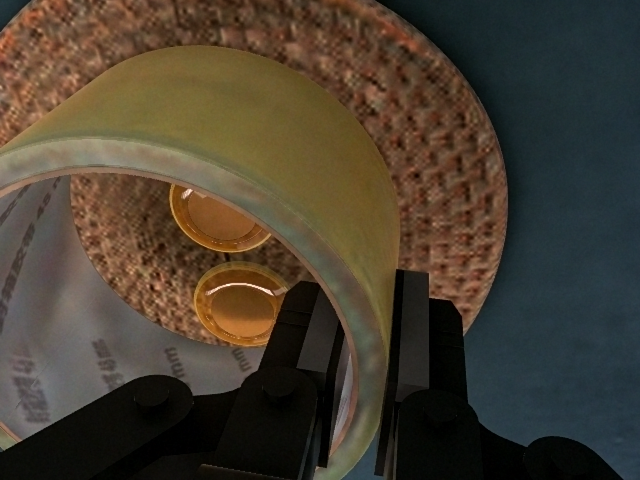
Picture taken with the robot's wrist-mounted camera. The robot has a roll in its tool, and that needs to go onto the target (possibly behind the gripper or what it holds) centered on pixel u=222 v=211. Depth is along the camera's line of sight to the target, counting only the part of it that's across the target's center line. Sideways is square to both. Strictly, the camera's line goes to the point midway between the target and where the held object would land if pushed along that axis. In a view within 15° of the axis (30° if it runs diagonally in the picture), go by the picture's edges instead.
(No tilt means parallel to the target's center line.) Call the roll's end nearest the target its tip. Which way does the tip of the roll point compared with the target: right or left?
Right

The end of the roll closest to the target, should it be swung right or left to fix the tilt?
It should be swung left.

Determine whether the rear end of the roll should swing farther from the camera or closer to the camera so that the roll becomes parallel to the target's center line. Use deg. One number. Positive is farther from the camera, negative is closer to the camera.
0

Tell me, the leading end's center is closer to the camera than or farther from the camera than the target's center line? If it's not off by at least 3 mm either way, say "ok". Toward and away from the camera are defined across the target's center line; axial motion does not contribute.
Closer
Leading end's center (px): (219, 225)
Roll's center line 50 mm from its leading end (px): (149, 354)
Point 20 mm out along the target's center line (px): (205, 252)
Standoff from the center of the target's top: 12 mm
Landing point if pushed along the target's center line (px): (229, 200)
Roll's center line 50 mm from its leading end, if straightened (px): (165, 362)
